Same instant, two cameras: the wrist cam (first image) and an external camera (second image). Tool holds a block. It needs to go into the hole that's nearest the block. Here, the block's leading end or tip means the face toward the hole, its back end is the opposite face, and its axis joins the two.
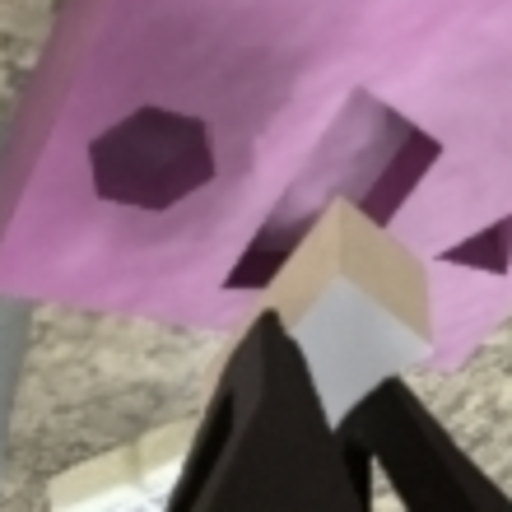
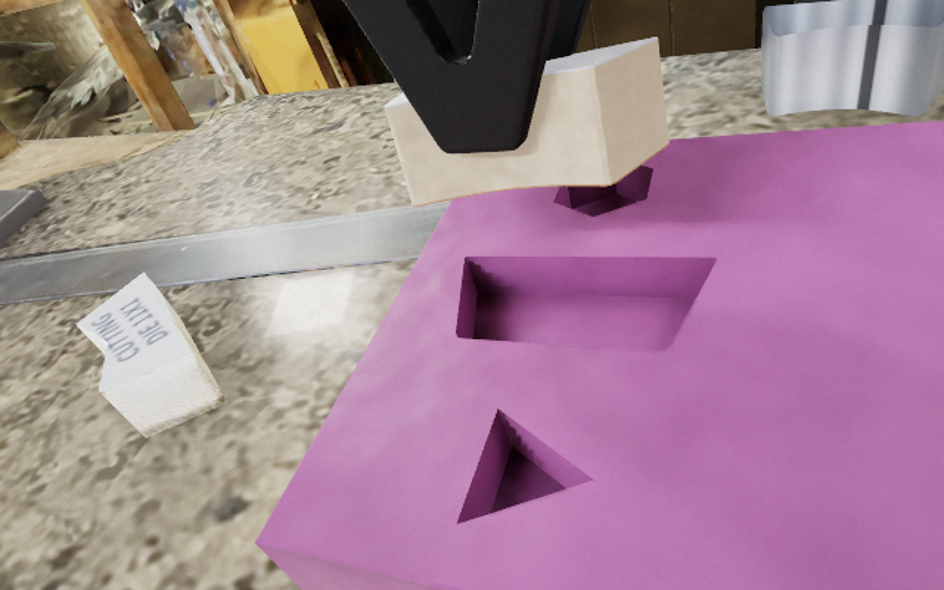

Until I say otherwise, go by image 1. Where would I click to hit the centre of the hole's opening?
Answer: x=337, y=207
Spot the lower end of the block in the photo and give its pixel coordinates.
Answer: x=318, y=312
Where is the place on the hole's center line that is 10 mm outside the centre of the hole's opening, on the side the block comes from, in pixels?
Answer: x=352, y=245
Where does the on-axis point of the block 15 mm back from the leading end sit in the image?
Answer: x=316, y=379
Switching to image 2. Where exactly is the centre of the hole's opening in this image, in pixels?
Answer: x=568, y=297
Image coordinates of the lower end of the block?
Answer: x=523, y=178
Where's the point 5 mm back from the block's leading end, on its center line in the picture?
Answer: x=518, y=150
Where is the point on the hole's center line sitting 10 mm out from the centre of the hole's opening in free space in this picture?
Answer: x=559, y=257
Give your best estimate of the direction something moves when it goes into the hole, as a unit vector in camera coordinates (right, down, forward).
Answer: [0.26, 0.73, 0.63]
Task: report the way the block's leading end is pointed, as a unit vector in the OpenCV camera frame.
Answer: [0.23, 0.88, 0.40]
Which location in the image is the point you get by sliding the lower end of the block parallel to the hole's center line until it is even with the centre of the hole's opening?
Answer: x=546, y=271
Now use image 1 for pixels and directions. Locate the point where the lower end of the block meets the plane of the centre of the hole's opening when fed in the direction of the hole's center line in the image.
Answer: x=287, y=222
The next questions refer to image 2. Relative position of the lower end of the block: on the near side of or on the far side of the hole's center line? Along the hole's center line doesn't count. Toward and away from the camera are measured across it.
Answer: Far side
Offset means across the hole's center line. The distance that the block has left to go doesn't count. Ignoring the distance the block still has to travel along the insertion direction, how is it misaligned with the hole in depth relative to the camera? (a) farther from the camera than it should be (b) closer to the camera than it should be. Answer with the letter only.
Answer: a
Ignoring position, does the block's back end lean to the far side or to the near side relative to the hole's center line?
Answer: Far side
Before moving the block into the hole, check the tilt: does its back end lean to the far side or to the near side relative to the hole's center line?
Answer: Far side
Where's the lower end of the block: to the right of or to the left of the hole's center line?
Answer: Left
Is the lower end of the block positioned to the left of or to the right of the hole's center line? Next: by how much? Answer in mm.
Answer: Left, 2.9 mm
